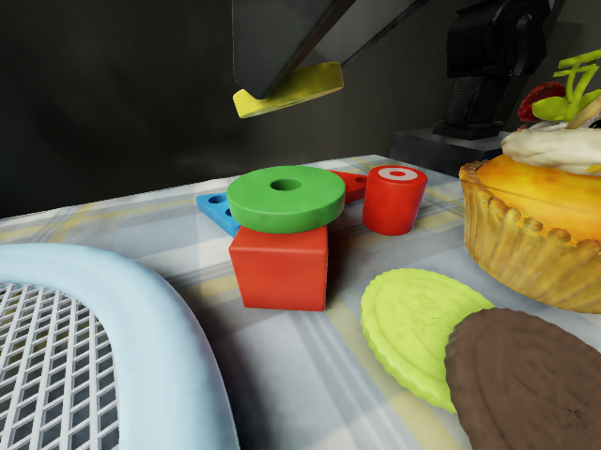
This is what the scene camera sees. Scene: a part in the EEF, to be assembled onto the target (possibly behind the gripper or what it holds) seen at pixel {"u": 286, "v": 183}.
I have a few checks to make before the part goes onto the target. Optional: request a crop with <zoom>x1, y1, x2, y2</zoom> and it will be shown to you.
<zoom>170, 50, 370, 250</zoom>
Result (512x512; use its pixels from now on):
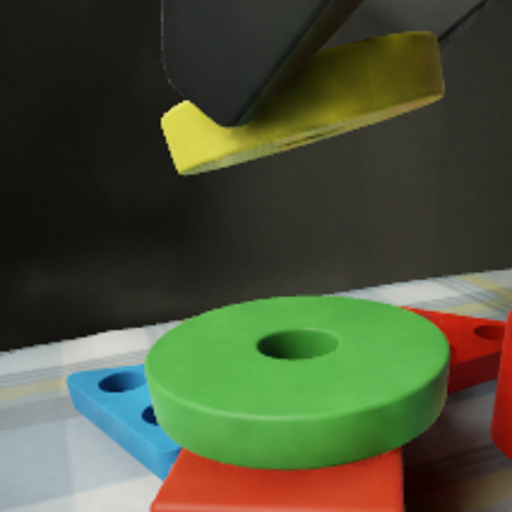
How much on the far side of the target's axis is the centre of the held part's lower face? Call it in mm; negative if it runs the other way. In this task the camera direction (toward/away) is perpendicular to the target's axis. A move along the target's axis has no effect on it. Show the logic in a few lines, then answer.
Bottom at (309, 138), target at (298, 341)
Gap along the axis ≈ 24.3 mm
Pushed straight on, it lands at (316, 286)
Its miss has a component of 53.6 px away from the camera
Scale that way ≈ 2.02 px/mm
Offset = 53.6 / 2.02 = 26.5 mm
=> 26.5
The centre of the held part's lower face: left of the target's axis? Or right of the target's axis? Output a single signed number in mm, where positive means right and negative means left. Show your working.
Bottom at (309, 138), target at (298, 341)
Gap along the axis ≈ 24.3 mm
Pushed straight on, it lands at (316, 286)
Its miss has a component of 21.1 px right
Scale that way ≈ 5.98 px/mm
Offset = 21.1 / 5.98 = 3.5 mm
=> 3.5
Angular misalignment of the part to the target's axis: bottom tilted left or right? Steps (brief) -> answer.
Bottom at (309, 138)
10 mm back along its center line: (292, 66)
If it were straight, that would be at (306, 63)
The difference has a component of 14.3 px left
At about 6.5 px/mm, that's 14.3 / 6.5 = 2.2 mm
Its upper end leans asin(2.2 / 10) = 13° that way, so its bottom points right
=> right
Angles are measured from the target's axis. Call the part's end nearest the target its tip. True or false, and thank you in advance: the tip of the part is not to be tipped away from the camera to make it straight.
False
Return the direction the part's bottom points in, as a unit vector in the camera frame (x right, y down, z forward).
[0.25, 0.85, 0.45]
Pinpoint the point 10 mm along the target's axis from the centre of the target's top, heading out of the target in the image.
(293, 273)
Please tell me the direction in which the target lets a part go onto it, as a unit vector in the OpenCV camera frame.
[0.03, 0.83, 0.55]
